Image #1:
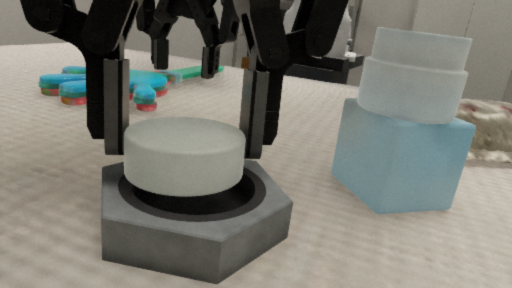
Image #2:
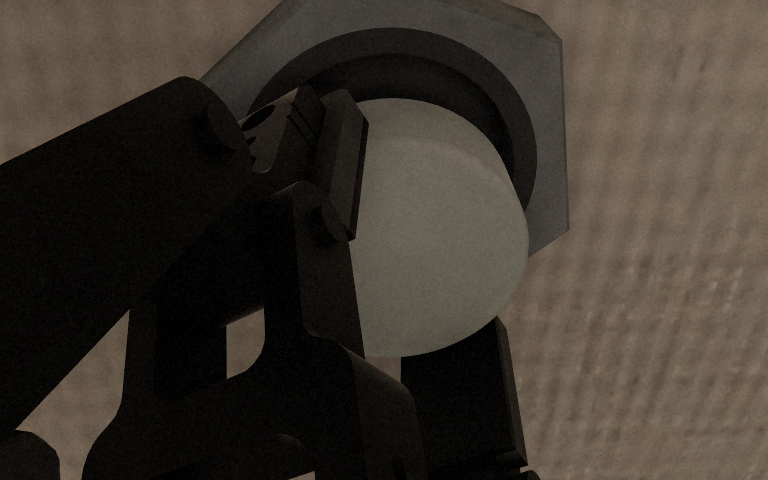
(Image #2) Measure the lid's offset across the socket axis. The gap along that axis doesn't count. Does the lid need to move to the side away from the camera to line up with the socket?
No
